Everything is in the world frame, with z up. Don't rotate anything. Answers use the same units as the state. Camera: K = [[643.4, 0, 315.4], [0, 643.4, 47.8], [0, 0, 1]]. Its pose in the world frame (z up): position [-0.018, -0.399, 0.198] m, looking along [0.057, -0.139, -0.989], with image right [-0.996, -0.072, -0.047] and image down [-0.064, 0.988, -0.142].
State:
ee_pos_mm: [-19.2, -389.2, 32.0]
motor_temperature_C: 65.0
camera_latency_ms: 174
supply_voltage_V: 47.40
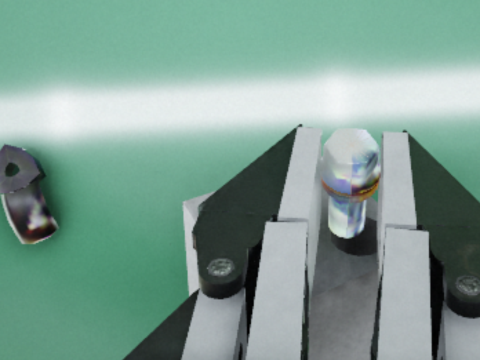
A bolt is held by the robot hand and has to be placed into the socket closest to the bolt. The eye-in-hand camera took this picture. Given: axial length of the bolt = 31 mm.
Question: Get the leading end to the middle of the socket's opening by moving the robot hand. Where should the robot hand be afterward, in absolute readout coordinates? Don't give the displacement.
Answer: [-22.7, -386.9, 32.7]
